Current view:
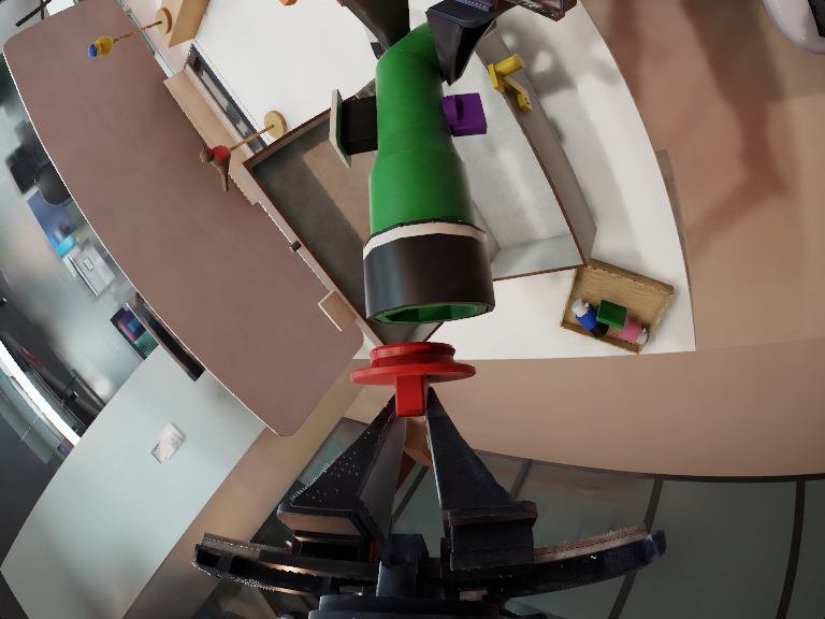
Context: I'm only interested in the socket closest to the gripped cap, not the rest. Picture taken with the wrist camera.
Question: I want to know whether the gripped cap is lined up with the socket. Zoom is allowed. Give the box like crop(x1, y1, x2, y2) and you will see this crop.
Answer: crop(260, 230, 520, 490)
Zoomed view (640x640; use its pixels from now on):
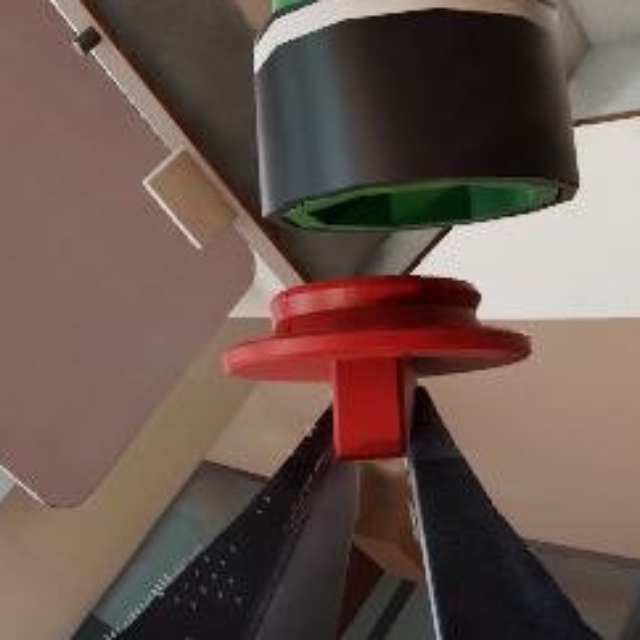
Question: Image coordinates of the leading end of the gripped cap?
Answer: (374, 296)
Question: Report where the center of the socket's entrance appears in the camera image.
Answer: (422, 209)
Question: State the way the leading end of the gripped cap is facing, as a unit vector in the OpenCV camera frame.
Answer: [-0.05, -0.96, 0.29]
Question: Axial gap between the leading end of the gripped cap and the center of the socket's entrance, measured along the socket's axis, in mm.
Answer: 16.0 mm
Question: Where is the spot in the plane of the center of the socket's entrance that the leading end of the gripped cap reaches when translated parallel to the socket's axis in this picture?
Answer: (368, 213)
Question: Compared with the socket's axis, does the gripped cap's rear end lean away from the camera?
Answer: No
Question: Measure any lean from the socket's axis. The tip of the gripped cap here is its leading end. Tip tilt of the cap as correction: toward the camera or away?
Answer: As correction, the tip should be tilted 7° toward the camera.
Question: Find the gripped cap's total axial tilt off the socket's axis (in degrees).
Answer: 7°
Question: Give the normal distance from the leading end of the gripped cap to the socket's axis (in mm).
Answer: 10.6 mm
